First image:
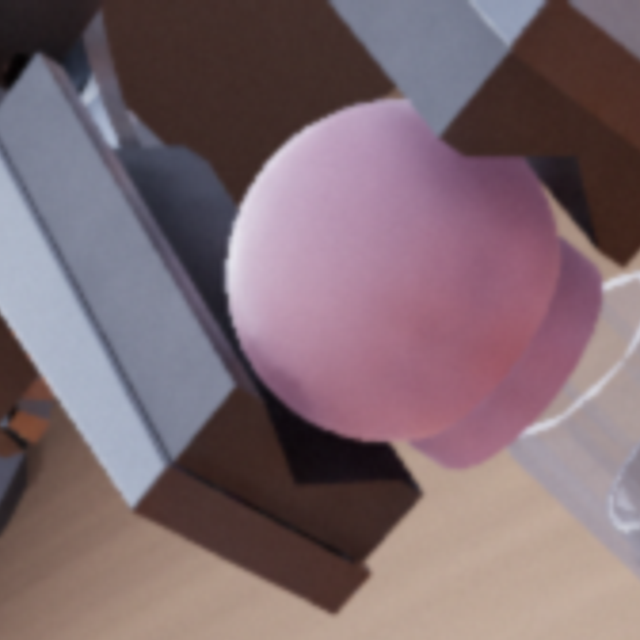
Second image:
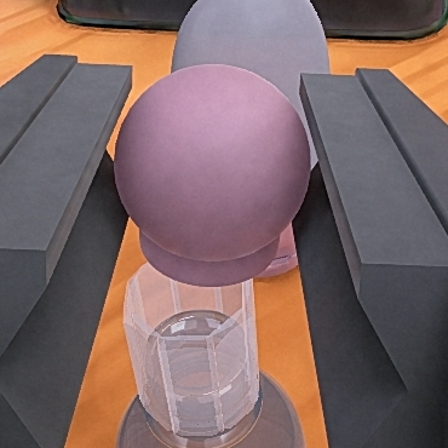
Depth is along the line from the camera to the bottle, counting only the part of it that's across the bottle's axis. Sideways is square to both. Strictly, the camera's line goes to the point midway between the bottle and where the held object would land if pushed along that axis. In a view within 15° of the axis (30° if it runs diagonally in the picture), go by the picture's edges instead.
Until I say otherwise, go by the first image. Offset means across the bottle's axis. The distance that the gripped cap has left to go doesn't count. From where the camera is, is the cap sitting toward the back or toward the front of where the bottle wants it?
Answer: front
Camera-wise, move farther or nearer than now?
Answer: Farther
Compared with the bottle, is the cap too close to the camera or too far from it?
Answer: Too close
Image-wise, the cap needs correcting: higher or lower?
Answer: Higher
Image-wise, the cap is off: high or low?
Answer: Low
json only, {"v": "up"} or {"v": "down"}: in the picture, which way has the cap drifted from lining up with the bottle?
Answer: {"v": "down"}
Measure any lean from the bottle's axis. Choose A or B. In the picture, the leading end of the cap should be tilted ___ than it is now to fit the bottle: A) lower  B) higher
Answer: A
